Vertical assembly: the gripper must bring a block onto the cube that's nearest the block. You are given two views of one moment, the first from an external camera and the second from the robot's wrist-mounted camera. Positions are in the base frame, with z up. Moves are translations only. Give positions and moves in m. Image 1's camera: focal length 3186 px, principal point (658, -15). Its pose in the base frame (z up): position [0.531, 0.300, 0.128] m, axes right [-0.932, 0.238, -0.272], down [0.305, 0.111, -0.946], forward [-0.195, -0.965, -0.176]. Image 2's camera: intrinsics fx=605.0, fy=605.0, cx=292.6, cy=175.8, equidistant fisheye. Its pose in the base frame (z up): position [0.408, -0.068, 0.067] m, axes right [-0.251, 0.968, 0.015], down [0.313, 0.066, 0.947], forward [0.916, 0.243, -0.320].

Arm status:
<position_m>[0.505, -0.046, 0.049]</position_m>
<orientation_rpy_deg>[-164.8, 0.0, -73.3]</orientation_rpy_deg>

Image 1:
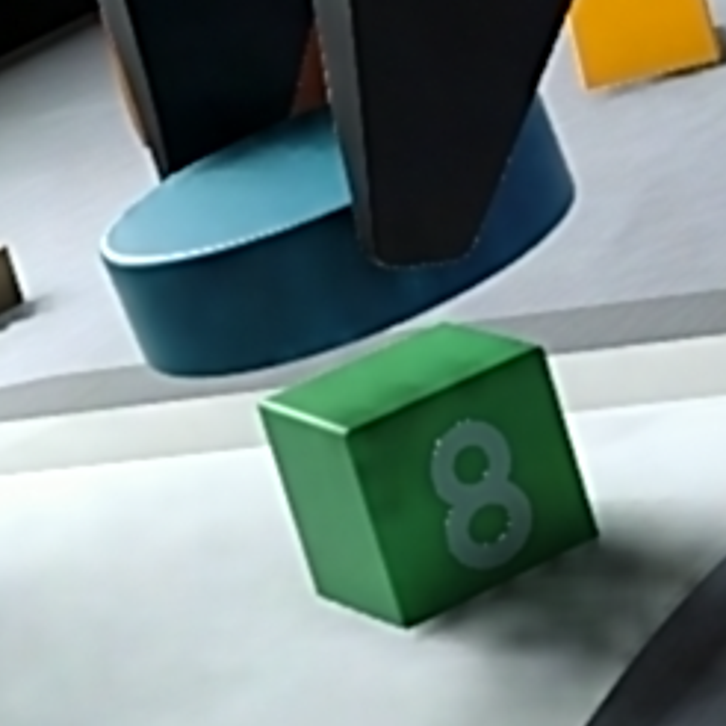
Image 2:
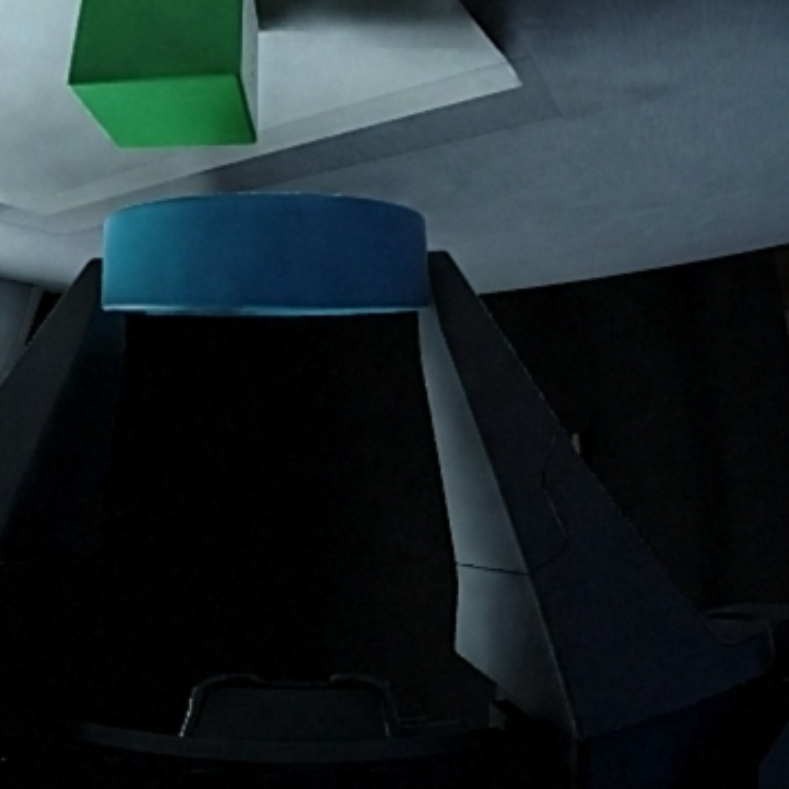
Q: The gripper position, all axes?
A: [0.505, -0.046, 0.049]
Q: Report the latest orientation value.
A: [-164.8, 0.0, -73.3]
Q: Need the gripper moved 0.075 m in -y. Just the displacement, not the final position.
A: [0.000, -0.075, 0.000]
